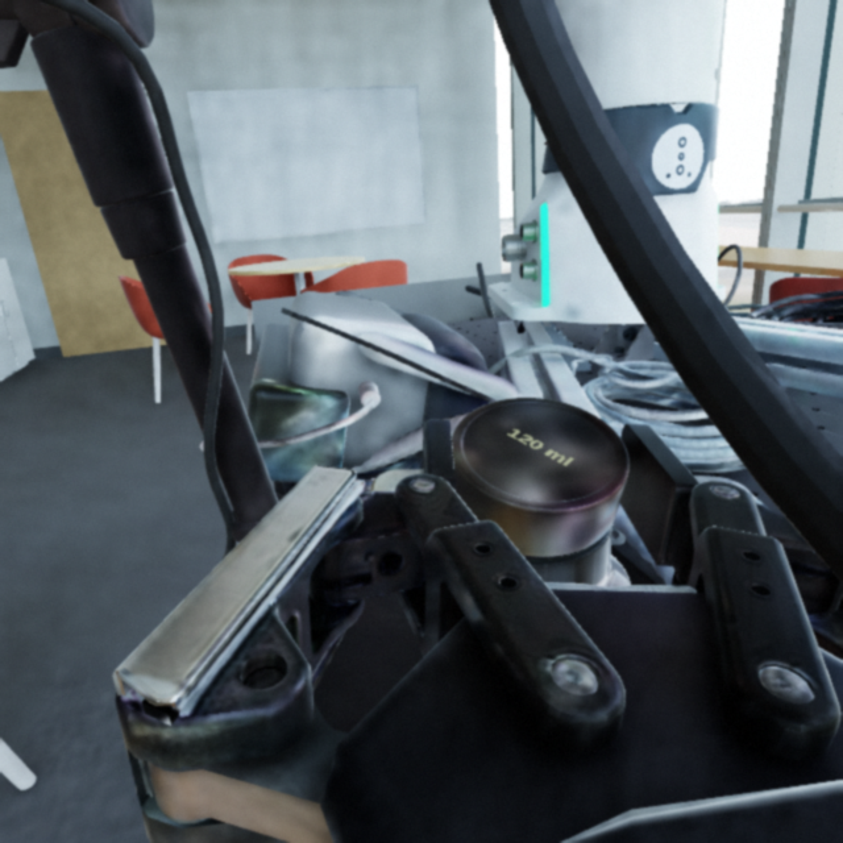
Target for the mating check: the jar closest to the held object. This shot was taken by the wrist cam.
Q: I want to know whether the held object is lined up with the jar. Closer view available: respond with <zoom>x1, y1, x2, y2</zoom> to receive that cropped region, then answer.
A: <zoom>440, 310, 770, 640</zoom>
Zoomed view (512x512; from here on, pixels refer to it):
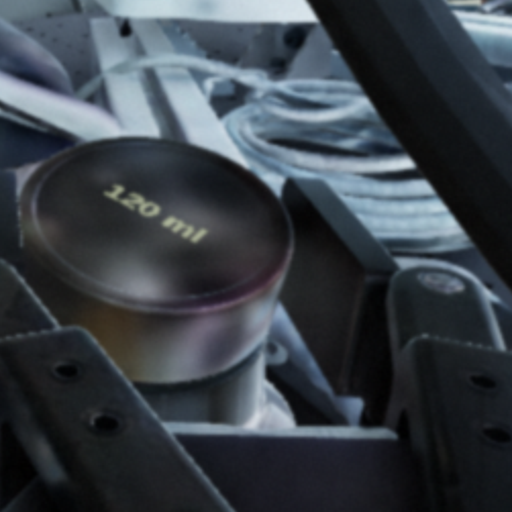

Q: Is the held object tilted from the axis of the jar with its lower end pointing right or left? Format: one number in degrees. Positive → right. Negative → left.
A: -8.4

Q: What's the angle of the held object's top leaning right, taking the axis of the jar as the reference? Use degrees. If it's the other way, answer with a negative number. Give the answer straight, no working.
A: 8.4

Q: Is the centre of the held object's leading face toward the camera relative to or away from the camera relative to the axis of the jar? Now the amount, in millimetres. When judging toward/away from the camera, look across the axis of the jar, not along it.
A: 0.8 mm toward

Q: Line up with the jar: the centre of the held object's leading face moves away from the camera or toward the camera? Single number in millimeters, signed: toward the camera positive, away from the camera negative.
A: -0.8

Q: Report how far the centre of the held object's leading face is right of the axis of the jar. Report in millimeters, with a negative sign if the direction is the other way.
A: 0.3

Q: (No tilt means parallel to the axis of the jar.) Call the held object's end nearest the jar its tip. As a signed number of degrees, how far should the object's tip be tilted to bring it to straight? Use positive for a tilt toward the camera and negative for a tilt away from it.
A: +15.2°

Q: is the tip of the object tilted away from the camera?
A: yes

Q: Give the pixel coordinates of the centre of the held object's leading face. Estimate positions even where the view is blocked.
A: x=141, y=282

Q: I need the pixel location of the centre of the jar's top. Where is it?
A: x=140, y=322

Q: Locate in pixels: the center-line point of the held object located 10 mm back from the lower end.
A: x=149, y=240

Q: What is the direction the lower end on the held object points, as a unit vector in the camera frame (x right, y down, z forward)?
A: [-0.03, 0.81, 0.58]

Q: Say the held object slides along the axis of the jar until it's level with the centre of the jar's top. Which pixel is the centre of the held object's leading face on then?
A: x=142, y=324

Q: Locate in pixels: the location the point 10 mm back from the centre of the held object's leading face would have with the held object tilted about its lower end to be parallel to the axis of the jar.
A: x=140, y=232
